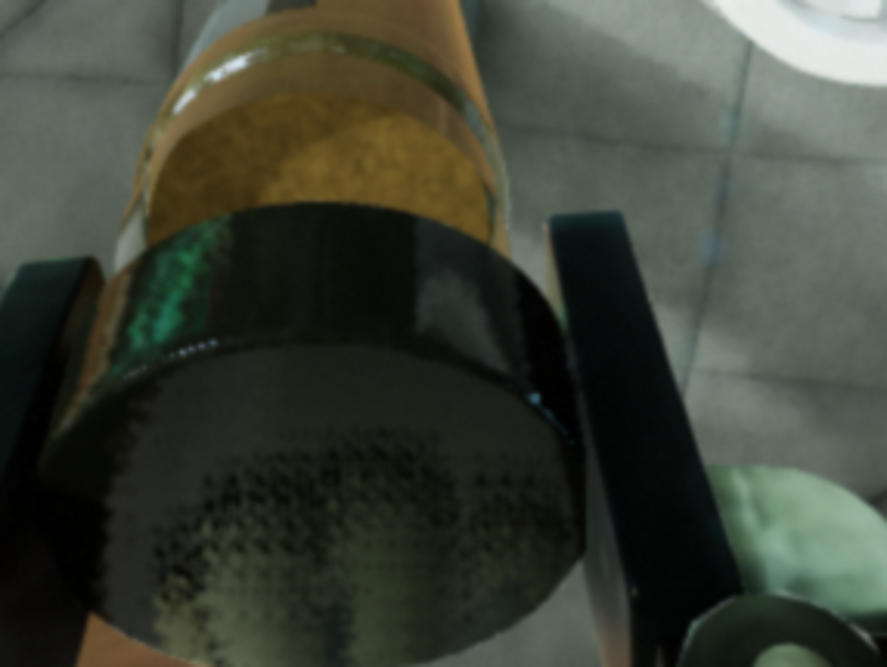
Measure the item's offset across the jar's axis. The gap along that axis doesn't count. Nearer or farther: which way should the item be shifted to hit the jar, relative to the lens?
Nearer

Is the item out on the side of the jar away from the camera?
Yes

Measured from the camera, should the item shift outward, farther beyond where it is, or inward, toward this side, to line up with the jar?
Inward

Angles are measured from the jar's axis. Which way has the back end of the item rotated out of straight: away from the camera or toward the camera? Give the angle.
Away from the camera, 14°

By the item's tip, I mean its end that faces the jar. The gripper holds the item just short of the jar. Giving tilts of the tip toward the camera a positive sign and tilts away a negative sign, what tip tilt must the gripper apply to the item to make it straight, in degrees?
-14°

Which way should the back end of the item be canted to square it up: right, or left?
It should be canted left.

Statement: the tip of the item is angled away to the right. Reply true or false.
false

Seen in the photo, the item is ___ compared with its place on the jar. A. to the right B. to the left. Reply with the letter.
A

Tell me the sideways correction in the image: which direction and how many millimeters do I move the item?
Left, 1.7 mm
